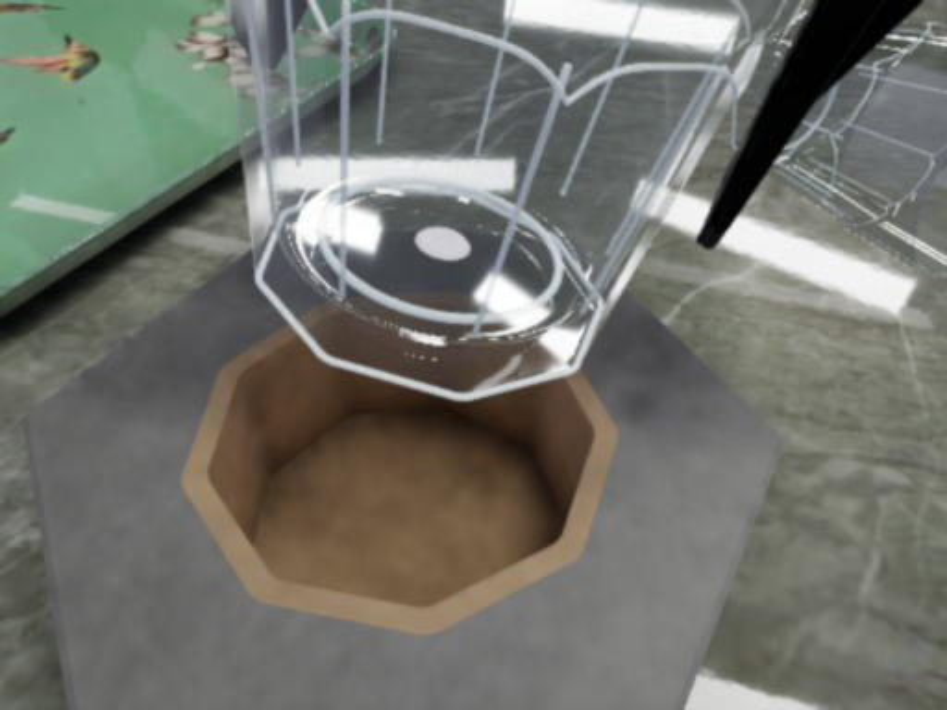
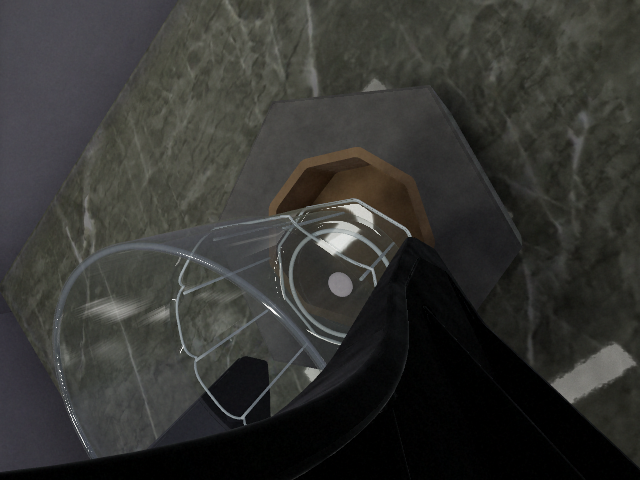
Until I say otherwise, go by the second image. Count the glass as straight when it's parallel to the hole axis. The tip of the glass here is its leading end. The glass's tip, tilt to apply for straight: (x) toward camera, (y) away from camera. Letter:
y
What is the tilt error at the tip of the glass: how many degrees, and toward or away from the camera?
5° toward the camera
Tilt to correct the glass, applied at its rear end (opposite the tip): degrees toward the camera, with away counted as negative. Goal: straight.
5°
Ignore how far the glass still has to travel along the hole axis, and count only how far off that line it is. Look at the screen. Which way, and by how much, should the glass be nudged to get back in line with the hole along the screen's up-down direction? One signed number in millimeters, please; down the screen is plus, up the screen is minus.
-16 mm
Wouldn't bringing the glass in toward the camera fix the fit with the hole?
No
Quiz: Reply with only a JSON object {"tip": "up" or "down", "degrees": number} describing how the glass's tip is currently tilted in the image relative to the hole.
{"tip": "up", "degrees": 10}
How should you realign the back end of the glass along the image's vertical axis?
Tilt it up
